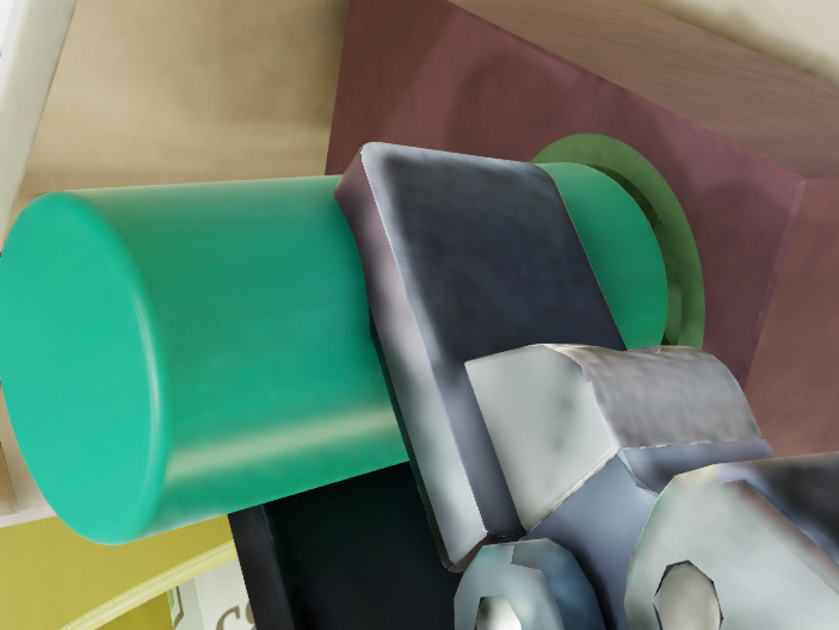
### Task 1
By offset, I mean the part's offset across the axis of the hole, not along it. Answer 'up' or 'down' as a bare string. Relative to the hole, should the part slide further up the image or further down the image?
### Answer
down
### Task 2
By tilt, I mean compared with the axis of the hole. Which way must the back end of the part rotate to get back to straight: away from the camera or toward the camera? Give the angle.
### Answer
Away from the camera, 6°
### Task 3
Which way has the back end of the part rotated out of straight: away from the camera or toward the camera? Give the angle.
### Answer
Toward the camera, 6°
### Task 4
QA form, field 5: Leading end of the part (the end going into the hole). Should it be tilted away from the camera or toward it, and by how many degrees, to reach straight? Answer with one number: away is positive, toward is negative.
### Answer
-6°
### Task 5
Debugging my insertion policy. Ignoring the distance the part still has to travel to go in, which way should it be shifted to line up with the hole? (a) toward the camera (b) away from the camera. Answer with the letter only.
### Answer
b
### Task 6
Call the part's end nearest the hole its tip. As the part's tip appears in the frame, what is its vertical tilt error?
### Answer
Tip tilted up
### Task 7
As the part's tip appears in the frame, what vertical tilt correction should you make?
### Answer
Tip tilted down
